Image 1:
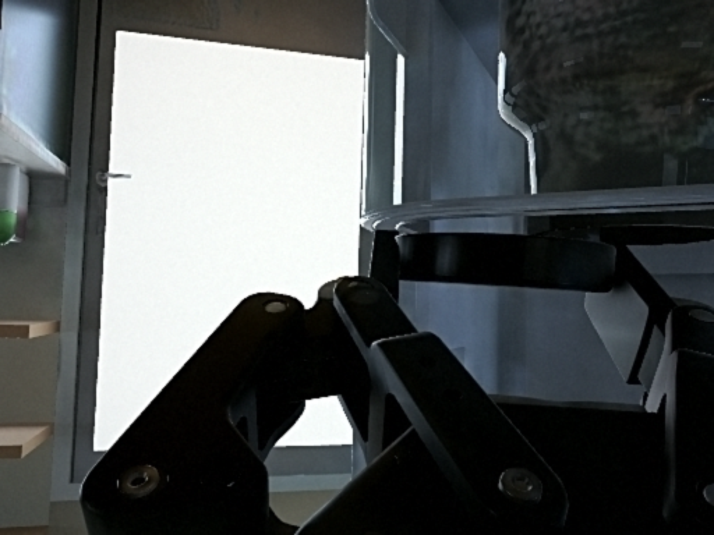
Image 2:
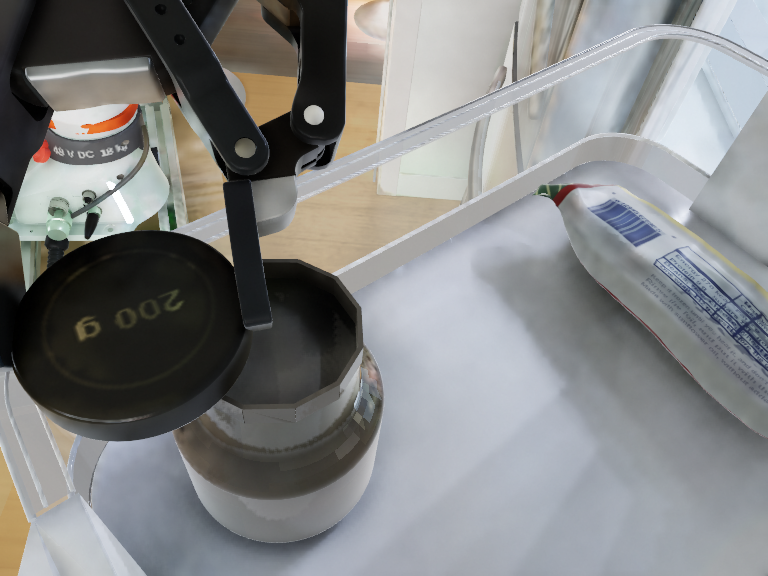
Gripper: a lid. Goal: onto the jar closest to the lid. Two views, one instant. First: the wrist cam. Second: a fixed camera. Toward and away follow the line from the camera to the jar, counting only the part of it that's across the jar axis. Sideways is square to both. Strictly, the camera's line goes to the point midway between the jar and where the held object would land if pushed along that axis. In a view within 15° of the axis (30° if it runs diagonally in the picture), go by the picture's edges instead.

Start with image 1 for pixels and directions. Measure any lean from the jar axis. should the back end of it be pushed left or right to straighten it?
right
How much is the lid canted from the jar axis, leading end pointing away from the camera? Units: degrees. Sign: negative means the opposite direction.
-1
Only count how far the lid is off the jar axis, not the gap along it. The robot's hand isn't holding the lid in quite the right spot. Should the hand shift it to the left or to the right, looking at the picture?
It should shift it to the right.
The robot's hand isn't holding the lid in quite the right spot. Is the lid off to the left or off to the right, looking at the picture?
It's off to the left.
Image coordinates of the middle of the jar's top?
[625, 238]
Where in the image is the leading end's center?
[499, 243]
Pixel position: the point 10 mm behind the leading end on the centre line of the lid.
[497, 279]
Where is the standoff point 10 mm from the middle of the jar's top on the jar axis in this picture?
[625, 274]
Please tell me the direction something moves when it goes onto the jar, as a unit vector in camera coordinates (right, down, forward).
[0.04, -1.00, 0.05]
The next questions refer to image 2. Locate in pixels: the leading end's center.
[142, 338]
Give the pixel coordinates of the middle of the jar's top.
[272, 327]
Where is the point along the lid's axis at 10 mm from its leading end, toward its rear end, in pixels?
[132, 318]
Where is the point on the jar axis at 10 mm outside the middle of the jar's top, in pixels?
[270, 306]
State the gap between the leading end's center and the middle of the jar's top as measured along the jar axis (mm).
3 mm
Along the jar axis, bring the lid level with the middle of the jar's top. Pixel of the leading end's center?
[144, 343]
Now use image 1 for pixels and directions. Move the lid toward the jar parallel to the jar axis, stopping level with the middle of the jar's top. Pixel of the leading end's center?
[499, 233]
